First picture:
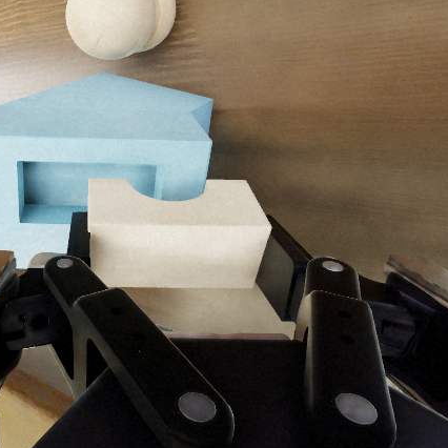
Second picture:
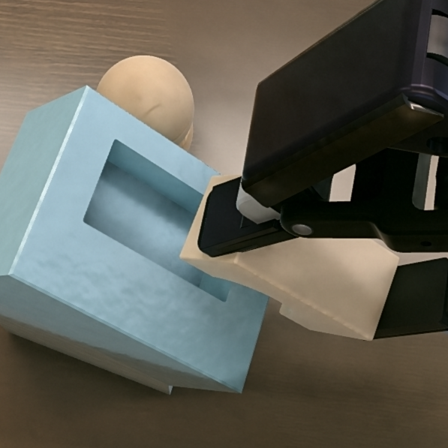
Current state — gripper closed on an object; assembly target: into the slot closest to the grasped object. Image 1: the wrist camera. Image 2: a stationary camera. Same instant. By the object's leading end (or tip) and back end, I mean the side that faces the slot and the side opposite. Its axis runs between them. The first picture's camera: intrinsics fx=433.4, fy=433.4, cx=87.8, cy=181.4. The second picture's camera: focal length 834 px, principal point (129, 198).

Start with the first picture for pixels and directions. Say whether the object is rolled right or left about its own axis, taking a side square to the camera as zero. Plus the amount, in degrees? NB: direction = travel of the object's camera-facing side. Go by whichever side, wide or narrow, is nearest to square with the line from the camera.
right, 16.6 degrees

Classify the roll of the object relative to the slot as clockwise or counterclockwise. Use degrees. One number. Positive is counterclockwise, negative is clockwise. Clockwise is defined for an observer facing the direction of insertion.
+1.2

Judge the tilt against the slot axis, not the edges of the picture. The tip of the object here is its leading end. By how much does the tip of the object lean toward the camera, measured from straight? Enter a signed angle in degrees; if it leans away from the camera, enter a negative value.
7.1°

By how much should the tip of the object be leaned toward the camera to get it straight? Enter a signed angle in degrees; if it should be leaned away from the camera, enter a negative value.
-7.1°

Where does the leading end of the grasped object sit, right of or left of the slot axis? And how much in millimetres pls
right, 29.1 mm

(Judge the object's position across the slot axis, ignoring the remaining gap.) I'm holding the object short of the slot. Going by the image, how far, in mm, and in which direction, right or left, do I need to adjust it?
29.1 mm, left

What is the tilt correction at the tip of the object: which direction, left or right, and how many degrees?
Left, 1.9°
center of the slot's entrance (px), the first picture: (89, 194)
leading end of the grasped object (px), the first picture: (163, 208)
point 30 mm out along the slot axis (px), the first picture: (90, 232)
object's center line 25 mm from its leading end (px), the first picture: (173, 250)
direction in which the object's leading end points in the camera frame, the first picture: [0.00, -0.55, 0.84]
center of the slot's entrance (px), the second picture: (171, 223)
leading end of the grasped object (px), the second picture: (261, 255)
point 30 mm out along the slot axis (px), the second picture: (231, 213)
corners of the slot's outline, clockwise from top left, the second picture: (114, 138), (250, 224), (225, 303), (82, 221)
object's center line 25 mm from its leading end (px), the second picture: (313, 259)
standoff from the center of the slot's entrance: 13.0 mm
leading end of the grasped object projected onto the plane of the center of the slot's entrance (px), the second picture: (236, 257)
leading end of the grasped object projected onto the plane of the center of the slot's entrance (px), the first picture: (158, 193)
